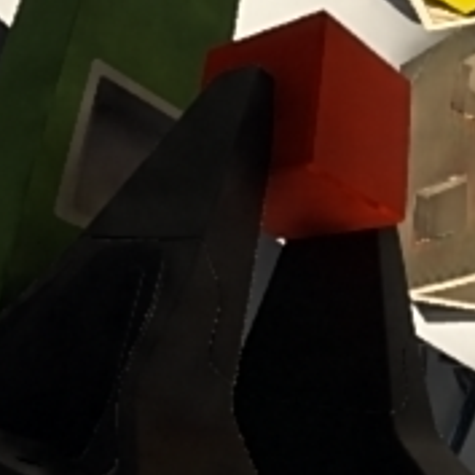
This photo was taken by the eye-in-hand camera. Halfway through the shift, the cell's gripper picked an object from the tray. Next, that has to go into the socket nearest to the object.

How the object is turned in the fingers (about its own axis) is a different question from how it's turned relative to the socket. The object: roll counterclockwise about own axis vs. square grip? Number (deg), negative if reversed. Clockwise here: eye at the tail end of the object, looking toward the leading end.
-1
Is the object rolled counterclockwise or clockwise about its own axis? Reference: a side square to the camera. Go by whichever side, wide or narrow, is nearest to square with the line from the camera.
clockwise
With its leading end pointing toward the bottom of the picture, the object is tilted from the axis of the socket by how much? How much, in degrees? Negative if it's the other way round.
2
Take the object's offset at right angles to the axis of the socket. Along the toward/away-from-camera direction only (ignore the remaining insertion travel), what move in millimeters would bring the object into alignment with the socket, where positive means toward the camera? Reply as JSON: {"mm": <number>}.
{"mm": 2}
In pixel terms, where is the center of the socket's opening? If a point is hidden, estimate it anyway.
(136, 165)
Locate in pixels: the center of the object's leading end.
(244, 147)
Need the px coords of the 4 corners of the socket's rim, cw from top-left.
(100, 73), (194, 130), (171, 252), (66, 206)
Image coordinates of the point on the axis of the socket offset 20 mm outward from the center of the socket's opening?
(209, 153)
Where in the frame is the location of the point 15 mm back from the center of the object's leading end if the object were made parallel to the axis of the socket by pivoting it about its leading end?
(311, 134)
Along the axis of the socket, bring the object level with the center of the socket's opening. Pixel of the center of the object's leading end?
(142, 165)
